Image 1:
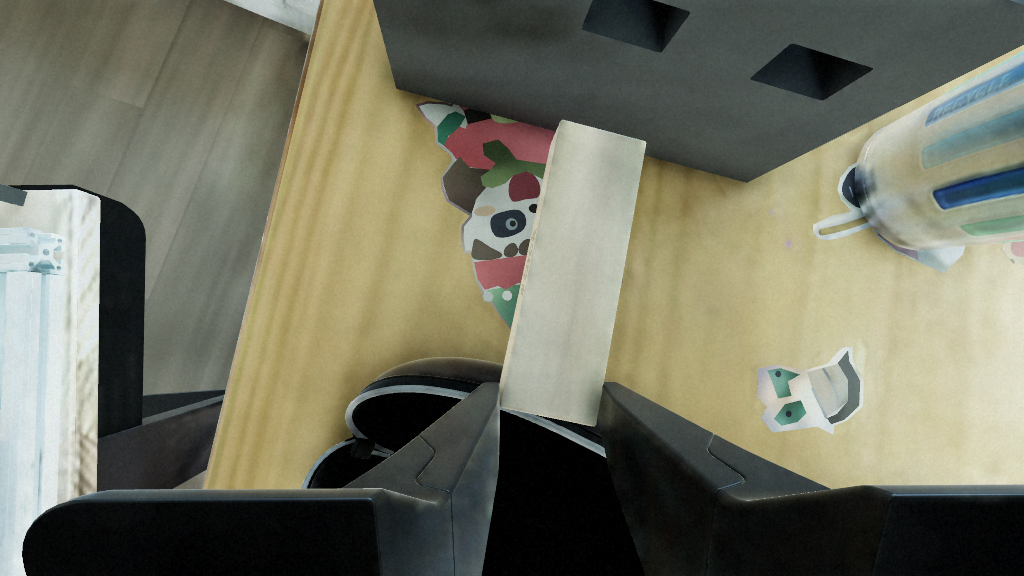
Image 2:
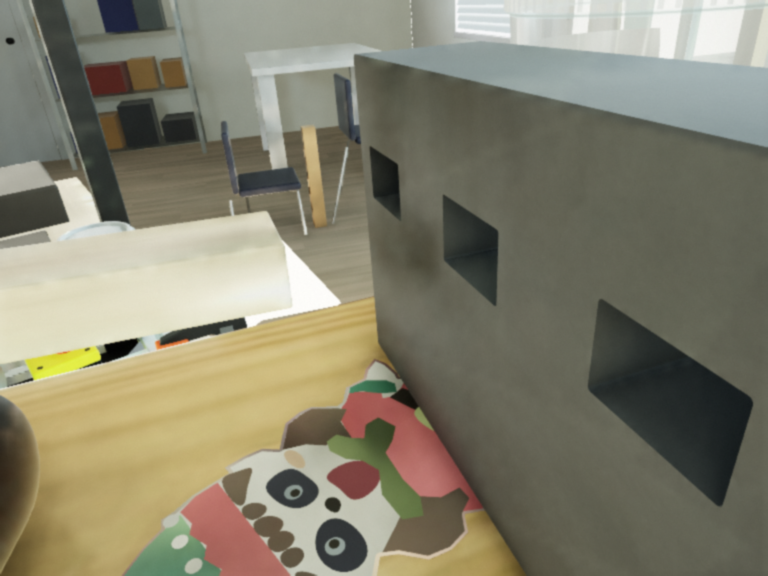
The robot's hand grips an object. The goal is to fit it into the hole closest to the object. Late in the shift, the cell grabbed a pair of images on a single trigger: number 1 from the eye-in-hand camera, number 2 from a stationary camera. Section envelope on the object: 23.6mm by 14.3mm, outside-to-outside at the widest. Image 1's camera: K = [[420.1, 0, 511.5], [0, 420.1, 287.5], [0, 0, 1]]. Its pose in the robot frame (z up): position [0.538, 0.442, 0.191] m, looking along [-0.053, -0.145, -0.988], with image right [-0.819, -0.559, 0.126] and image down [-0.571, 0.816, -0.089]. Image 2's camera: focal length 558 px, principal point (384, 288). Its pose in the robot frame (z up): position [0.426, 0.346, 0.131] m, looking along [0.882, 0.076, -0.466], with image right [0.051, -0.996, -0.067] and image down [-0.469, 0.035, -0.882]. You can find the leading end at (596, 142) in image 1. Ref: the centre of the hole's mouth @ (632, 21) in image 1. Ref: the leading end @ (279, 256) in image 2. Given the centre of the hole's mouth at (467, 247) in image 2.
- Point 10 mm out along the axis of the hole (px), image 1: (626, 51)
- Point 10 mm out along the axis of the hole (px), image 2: (428, 255)
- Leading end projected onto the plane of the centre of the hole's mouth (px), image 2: (458, 221)

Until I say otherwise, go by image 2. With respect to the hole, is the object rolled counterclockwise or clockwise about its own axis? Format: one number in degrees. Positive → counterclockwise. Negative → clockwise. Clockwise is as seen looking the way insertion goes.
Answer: 1
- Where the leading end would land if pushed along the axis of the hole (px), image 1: (623, 4)
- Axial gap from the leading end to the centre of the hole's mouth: 43 mm
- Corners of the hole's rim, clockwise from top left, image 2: (442, 193), (498, 230), (496, 307), (443, 260)

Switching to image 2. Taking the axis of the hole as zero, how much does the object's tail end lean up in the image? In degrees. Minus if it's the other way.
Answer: 2
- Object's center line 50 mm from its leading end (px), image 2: (22, 299)

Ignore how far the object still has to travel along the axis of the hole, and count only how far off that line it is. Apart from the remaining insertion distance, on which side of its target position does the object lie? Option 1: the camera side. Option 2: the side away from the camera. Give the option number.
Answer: 2

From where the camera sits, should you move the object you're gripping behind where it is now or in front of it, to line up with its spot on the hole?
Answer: In front
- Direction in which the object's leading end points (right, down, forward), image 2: [0.94, -0.18, 0.27]
